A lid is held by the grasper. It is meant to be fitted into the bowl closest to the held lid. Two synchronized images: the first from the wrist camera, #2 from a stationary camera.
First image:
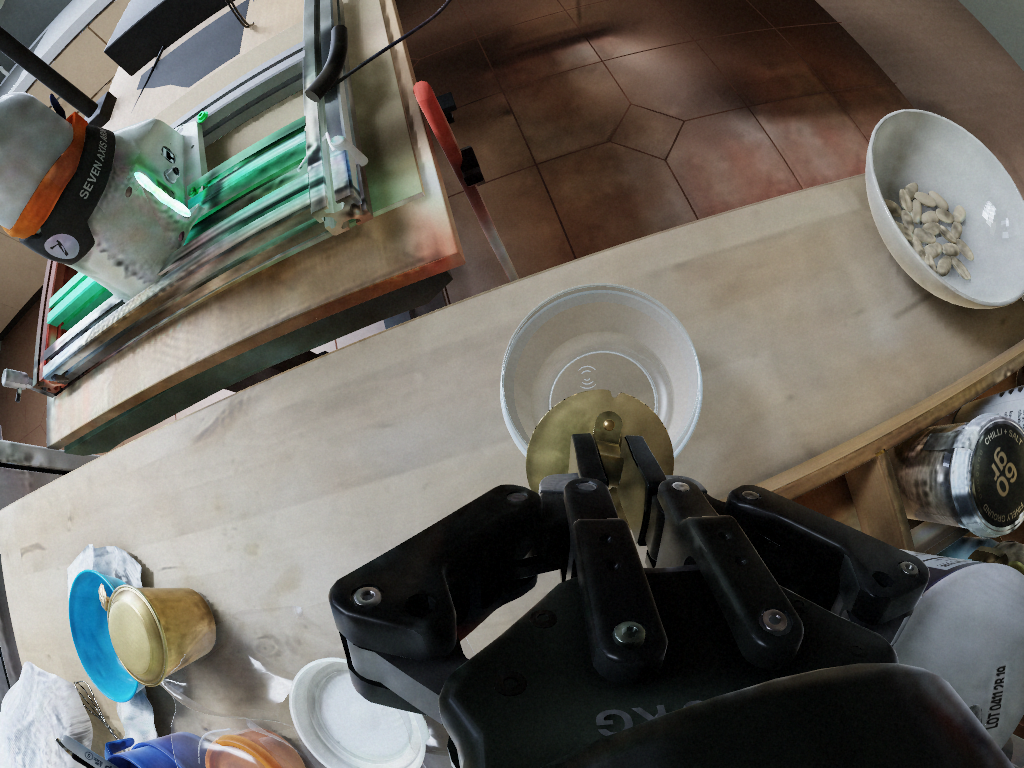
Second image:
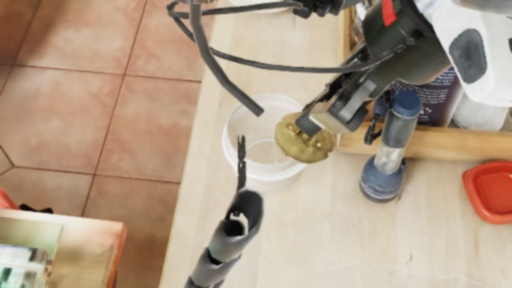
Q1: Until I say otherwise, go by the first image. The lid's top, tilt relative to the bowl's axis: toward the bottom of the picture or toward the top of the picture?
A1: down
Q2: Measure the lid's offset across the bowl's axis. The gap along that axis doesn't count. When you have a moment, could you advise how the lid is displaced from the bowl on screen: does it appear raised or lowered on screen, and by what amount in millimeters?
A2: Lowered, 37 mm
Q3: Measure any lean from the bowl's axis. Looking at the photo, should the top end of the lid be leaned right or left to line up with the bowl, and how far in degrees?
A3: Left, 5°
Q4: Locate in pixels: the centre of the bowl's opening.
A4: (599, 376)
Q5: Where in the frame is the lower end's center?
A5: (600, 463)
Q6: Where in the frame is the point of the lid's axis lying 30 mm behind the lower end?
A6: (605, 472)
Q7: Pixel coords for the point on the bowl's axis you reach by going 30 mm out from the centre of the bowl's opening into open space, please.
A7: (597, 358)
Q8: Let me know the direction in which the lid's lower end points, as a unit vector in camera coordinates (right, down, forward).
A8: [0.11, 0.06, 0.99]
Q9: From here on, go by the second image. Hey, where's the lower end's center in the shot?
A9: (304, 137)
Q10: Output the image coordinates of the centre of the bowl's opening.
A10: (269, 128)
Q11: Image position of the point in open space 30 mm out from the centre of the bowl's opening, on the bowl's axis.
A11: (270, 110)
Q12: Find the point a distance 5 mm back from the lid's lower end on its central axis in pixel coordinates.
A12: (305, 134)
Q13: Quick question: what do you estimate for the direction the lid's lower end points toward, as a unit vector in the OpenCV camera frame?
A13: [-0.16, 0.55, 0.82]
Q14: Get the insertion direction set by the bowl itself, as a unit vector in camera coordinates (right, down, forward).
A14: [0.00, 0.54, 0.84]
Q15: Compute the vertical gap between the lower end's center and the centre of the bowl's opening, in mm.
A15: 6 mm
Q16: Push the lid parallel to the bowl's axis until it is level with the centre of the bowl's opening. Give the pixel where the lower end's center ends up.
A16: (304, 141)
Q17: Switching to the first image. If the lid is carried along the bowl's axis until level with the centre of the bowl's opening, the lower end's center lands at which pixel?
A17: (600, 464)
